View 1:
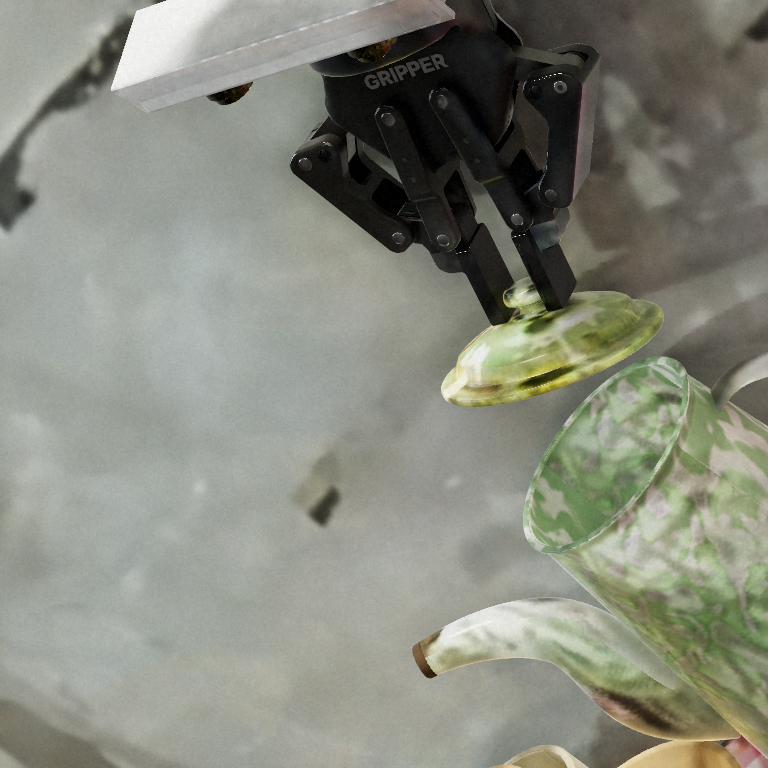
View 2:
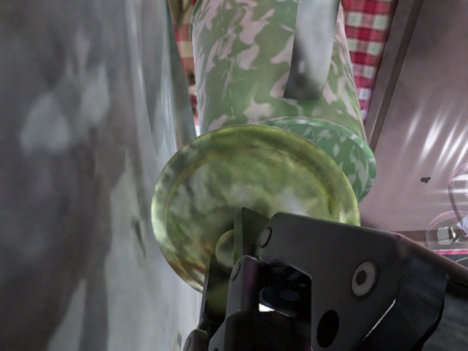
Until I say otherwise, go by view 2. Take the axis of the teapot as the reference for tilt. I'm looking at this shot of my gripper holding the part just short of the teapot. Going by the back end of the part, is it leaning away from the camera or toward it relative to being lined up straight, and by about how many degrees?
Toward the camera, 30°
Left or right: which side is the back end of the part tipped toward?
Left
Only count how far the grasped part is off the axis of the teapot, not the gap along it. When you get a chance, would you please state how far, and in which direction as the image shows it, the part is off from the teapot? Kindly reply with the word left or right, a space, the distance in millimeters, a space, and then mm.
left 20 mm
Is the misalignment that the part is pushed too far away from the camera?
No
